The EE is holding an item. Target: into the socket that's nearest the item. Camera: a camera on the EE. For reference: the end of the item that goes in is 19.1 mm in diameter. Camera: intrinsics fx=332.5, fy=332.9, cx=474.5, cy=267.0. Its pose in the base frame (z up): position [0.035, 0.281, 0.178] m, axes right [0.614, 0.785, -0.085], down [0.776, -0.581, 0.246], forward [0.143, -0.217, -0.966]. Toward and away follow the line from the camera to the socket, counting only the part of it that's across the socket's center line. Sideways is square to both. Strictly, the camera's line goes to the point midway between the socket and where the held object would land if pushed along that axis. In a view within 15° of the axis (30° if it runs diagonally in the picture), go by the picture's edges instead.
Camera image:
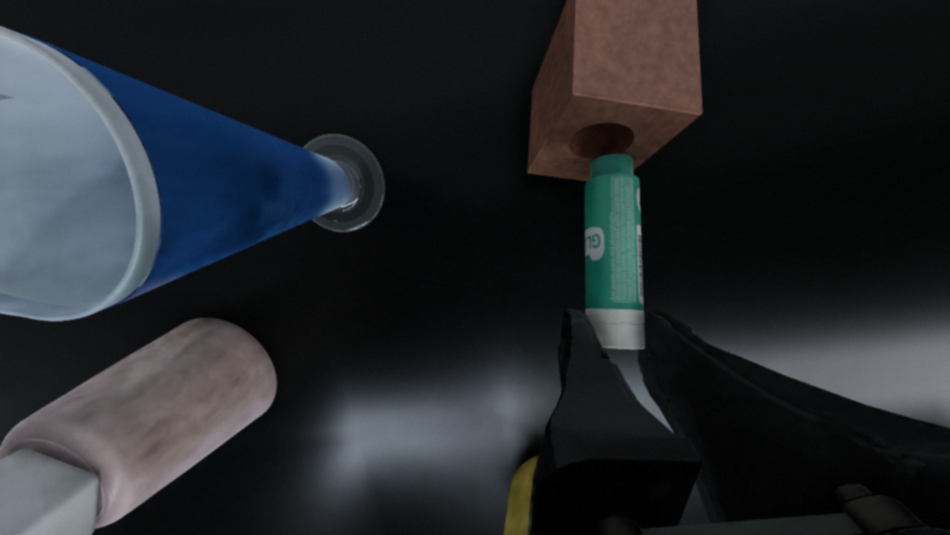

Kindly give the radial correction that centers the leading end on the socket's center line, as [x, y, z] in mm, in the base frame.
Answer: [-8.8, -2.3, 10.4]
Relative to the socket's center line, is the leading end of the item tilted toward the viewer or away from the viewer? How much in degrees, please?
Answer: toward, 3.7°
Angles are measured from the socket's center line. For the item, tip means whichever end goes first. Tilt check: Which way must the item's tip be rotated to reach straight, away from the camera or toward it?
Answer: The tip must be rotated 3.7° away from the camera.
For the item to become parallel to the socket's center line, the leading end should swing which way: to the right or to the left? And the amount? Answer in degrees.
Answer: right, 1.5°
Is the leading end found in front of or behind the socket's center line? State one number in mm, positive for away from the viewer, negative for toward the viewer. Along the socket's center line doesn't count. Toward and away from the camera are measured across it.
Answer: 13.3
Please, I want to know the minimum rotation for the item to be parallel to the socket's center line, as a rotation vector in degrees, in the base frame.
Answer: [-1, -3, -2]
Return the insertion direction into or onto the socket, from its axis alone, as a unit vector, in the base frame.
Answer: [-0.67, 0.59, -0.44]
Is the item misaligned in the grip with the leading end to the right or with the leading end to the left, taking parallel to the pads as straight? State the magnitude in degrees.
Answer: right, 2.2°
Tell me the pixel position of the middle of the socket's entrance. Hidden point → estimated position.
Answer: (600, 142)
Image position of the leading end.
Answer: (610, 163)
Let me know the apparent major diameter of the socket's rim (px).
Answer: 67 px
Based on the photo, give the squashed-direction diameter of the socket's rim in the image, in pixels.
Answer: 35 px
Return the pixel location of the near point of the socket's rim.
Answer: (599, 123)
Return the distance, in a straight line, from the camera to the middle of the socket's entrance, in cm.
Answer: 13.2 cm
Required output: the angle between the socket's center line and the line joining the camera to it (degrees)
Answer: 58.0°
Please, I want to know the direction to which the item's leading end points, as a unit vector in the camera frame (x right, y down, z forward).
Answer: [0.04, -0.99, 0.15]
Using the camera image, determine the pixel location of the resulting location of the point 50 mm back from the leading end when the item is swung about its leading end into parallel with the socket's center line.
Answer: (609, 293)
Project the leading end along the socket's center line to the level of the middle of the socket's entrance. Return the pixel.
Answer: (610, 160)
